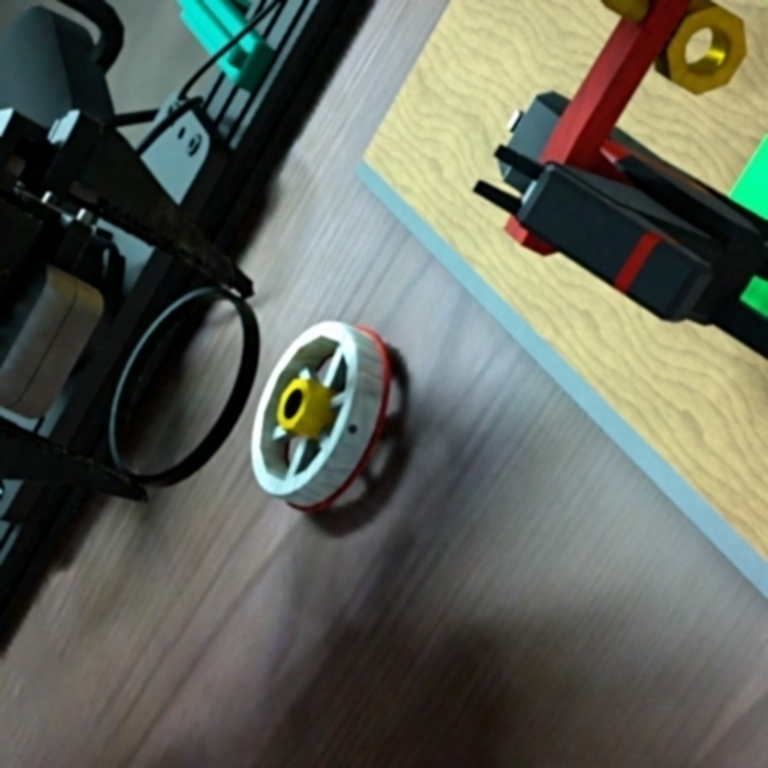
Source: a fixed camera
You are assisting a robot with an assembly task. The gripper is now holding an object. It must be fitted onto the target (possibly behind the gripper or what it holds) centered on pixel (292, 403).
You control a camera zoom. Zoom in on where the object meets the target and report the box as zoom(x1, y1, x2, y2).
zoom(70, 250, 360, 540)
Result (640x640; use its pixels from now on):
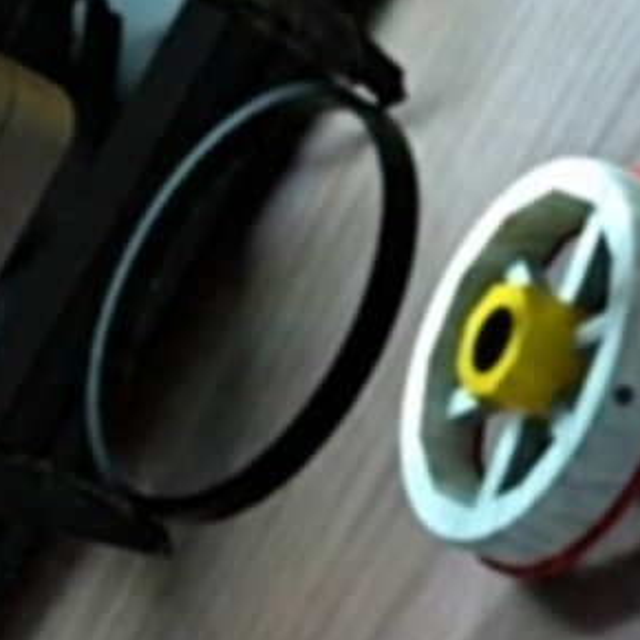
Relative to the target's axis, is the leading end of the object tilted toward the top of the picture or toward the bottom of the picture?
down
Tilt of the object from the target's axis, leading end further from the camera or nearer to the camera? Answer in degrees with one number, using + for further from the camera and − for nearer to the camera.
6
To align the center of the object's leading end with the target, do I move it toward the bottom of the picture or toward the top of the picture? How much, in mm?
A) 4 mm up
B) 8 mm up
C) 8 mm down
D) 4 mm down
B
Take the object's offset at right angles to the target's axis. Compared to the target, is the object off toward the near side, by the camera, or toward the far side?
Toward the near side, 2 mm.
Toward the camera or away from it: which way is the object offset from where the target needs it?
Toward
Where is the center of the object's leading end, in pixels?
(264, 308)
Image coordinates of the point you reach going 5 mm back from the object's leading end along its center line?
(239, 296)
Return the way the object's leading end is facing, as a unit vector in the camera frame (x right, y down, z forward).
[0.70, 0.39, 0.60]
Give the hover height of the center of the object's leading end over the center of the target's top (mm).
40 mm
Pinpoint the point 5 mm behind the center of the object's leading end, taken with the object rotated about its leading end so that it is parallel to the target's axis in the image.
(236, 298)
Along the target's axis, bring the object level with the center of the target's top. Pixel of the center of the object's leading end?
(477, 389)
